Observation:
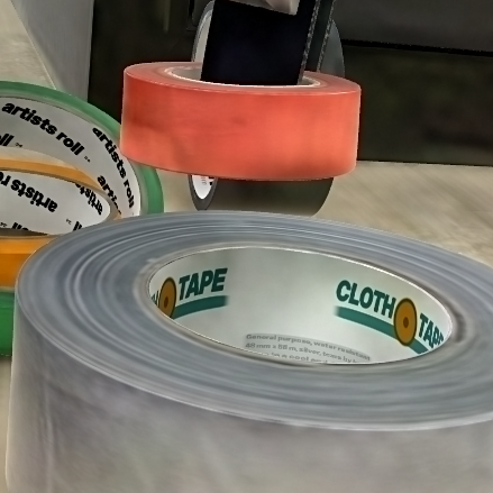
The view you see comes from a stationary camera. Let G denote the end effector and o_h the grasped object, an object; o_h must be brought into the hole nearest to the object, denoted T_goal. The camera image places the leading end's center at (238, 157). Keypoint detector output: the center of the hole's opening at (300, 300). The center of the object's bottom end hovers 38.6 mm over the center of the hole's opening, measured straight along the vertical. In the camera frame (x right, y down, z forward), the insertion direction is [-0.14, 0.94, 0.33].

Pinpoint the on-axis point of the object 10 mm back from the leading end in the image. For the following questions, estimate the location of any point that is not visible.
(240, 114)

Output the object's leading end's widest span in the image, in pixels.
237

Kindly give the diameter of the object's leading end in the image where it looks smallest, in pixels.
41

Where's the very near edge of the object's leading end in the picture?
(230, 179)

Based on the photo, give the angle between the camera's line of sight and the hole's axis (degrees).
68.8

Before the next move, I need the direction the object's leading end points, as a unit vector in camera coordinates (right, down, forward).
[-0.09, 0.97, 0.25]

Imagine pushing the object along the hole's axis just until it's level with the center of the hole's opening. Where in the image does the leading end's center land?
(220, 313)

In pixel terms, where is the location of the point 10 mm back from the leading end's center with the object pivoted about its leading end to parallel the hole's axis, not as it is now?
(242, 115)

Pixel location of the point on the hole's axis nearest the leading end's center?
(320, 152)

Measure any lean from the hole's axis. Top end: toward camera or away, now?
away

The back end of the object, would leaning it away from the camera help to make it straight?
No

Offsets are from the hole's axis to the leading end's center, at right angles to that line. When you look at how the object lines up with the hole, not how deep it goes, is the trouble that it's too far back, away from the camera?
No

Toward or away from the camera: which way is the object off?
Toward the camera

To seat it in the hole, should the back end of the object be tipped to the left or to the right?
right
